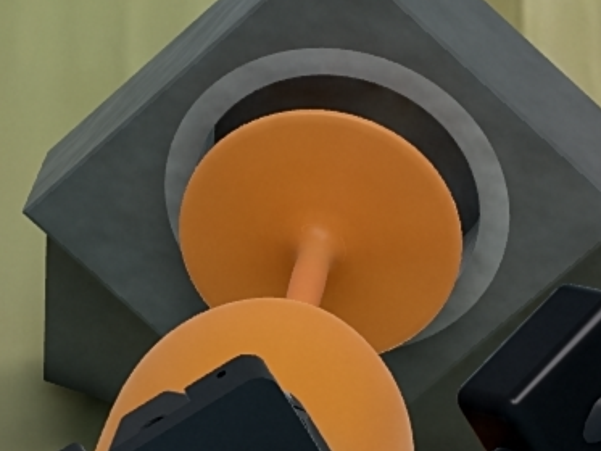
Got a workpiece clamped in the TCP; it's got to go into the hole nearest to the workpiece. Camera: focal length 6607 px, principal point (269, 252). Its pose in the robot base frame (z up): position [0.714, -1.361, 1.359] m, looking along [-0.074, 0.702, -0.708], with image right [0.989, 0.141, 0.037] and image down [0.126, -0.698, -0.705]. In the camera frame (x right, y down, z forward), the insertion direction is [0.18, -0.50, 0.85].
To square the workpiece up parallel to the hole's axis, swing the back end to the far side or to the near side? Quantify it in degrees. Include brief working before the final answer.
Leading end at (320, 234)
50 mm back along its center line: (295, 326)
If it were straight, that would be at (287, 330)
The difference has a component of 5.5 px to the near side
At about 3.25 px/mm, that's 5.5 / 3.25 = 1.7 mm
Its back end leans asin(1.7 / 50) = 2° that way, so its leading end points to the far side
Answer: 2° to the far side
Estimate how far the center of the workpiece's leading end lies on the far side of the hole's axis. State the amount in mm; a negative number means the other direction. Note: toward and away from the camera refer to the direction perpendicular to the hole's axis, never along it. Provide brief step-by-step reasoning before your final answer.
Leading end at (320, 234), hole at (336, 202)
Gap along the axis ≈ 13.3 mm
Pushed straight in, it lands at (329, 209)
Its miss has a component of 9.4 px to the far side
Scale that way ≈ 3.19 px/mm
Offset = 9.4 / 3.19 = 2.9 mm
Answer: +2.9
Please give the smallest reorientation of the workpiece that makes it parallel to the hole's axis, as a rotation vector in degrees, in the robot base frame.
[1, -1, -2]
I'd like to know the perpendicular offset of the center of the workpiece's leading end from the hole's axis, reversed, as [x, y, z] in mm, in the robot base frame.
[1.7, 0.6, 2.6]
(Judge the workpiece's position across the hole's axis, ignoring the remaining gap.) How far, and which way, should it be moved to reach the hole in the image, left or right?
1.1 mm right
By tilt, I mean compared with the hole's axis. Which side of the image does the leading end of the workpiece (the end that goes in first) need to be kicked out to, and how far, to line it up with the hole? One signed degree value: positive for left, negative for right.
-2°
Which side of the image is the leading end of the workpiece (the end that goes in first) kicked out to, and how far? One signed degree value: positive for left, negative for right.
2°
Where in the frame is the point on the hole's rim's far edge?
(295, 317)
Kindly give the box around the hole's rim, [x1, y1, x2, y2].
[194, 74, 479, 327]
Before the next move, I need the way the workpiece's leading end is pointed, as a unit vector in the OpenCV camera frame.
[0.14, -0.48, 0.87]
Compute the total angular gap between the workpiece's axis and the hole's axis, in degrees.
3
